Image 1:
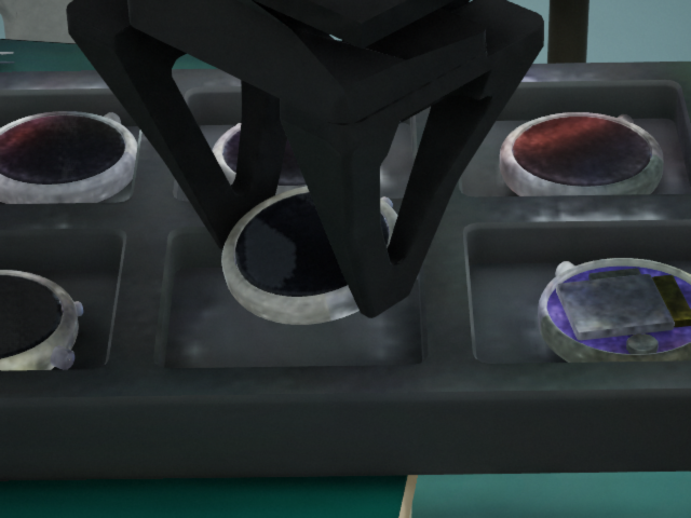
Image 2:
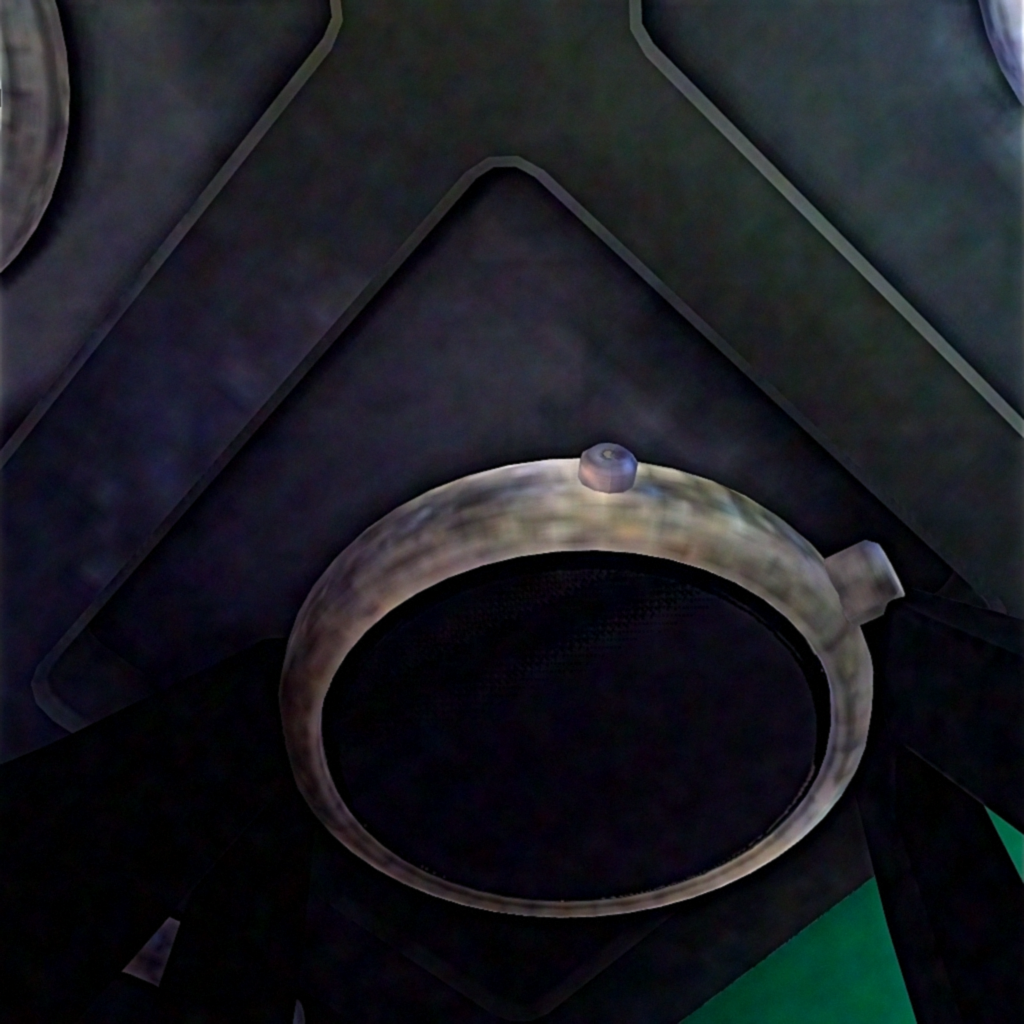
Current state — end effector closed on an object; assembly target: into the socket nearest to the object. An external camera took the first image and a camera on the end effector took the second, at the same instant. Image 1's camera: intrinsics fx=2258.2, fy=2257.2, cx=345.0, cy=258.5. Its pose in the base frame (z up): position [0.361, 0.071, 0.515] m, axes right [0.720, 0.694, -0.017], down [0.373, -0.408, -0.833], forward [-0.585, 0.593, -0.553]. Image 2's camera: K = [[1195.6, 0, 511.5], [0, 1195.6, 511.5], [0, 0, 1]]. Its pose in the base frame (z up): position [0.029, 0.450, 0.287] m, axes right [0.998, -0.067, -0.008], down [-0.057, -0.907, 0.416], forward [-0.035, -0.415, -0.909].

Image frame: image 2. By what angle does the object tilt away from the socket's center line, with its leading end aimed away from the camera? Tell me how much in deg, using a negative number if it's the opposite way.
-12

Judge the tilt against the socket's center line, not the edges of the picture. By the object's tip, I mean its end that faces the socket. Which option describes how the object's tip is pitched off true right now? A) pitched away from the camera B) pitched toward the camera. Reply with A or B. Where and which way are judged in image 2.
B

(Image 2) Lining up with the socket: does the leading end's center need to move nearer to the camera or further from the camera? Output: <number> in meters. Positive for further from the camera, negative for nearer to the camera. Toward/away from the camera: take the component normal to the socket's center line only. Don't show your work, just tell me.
0.0039

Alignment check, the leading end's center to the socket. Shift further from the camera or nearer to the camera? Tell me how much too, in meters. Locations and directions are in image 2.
0.0039 m further

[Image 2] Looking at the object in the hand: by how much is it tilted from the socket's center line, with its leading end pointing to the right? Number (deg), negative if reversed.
-1
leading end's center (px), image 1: (316, 265)
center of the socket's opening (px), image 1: (292, 292)
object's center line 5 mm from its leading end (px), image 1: (313, 250)
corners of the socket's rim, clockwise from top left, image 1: (170, 228), (419, 224), (427, 363), (153, 367)
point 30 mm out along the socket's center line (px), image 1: (289, 190)
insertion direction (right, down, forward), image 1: [0.02, 0.83, 0.55]
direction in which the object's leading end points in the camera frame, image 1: [0.16, 0.73, 0.67]
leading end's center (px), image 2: (571, 675)
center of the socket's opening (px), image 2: (513, 662)
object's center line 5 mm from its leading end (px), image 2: (574, 721)
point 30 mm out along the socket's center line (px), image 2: (510, 903)
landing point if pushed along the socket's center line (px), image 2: (567, 622)
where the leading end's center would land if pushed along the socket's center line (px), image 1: (317, 294)

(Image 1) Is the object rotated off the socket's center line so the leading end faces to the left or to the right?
right

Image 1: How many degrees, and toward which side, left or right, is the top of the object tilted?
9 degrees, left

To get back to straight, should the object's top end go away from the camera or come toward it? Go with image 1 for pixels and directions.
Away

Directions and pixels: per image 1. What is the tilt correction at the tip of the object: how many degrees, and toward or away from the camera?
9° toward the camera
